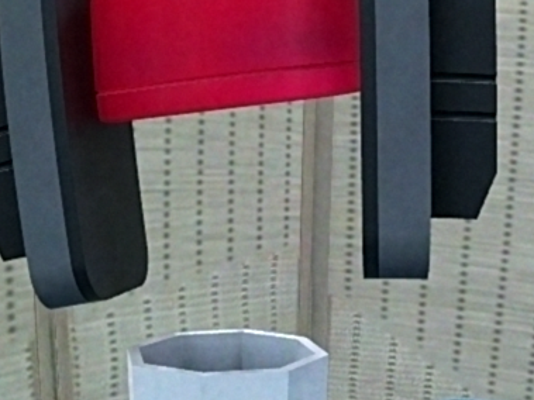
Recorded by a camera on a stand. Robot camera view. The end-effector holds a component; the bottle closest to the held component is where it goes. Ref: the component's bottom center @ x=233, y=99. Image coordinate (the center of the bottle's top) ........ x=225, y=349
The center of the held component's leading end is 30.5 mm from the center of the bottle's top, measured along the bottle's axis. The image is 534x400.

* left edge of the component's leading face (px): x=101, y=120
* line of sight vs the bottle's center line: 77°
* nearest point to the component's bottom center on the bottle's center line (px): x=229, y=99
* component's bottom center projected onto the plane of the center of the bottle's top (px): x=228, y=349
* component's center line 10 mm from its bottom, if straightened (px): x=236, y=18
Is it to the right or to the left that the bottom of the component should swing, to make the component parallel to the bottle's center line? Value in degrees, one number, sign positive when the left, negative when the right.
8
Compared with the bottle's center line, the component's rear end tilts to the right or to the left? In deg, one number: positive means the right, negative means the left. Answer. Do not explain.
-8
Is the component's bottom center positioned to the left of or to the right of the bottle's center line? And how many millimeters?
right, 0.4 mm
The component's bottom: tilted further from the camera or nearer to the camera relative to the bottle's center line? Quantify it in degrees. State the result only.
further, 9°
